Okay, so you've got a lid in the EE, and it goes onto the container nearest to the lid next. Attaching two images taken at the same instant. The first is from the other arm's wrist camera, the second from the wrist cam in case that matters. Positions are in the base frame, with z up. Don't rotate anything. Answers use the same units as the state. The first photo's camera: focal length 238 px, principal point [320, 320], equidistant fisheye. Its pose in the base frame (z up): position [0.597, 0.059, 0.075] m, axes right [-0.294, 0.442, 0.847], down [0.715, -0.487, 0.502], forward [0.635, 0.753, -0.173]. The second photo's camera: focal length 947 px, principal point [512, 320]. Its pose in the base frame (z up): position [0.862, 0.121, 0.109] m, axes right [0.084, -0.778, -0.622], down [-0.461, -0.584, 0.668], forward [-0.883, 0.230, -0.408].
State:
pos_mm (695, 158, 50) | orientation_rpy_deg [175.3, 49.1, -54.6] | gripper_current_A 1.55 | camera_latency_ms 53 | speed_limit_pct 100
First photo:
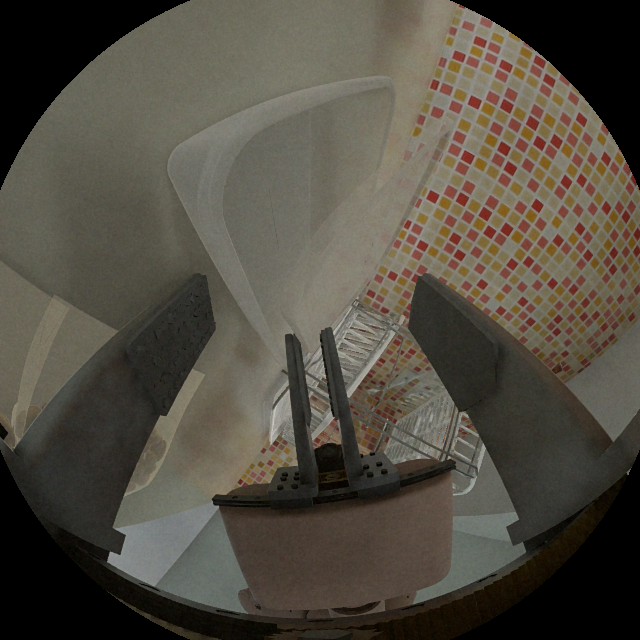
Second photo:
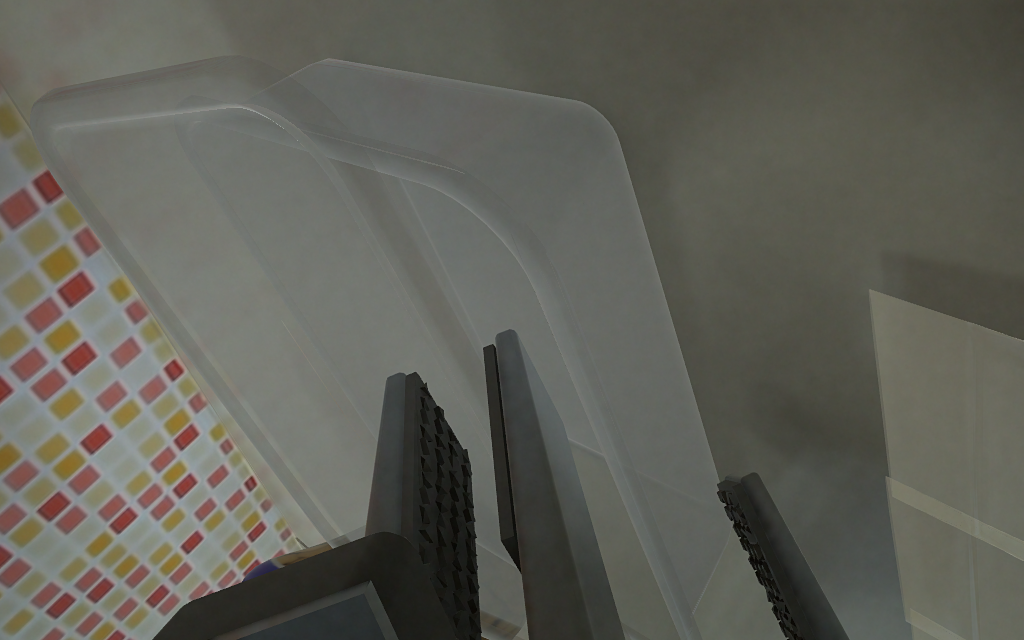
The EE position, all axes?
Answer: (695, 158, 50)
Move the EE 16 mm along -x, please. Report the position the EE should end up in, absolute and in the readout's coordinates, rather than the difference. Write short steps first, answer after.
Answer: Now at (695, 158, 50)
Move by (-16, 0, 0)
x: 695 - 16 = 679
y: 158 + 0 = 158
z: 50 + 0 = 50
Final answer: (679, 158, 50)
